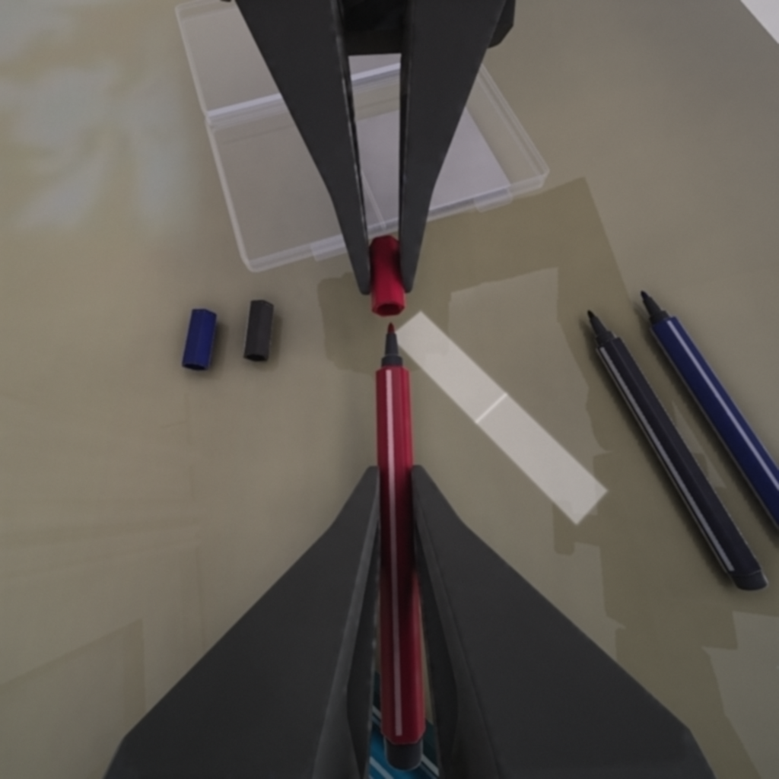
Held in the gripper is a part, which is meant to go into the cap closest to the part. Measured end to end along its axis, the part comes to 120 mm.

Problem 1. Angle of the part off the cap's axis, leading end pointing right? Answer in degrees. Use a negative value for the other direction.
1
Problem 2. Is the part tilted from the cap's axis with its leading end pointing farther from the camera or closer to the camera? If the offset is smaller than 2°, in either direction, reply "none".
none
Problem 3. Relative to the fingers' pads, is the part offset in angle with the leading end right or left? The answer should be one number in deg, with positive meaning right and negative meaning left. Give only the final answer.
0
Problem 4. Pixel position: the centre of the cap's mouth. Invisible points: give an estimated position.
(388, 309)
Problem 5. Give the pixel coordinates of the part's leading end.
(390, 322)
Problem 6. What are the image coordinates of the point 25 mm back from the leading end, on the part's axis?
(393, 392)
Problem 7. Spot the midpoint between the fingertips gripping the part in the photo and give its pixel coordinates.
(395, 480)
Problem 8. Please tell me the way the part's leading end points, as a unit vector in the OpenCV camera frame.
[-0.03, -0.96, 0.27]
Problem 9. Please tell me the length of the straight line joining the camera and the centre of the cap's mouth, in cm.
12.3 cm
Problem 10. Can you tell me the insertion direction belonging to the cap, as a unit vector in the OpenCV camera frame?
[-0.05, -0.96, 0.27]
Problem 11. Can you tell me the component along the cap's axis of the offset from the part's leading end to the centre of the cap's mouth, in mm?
4.0
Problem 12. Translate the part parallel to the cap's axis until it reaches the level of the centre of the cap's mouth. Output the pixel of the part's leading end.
(390, 311)
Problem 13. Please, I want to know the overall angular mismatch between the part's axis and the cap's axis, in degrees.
1
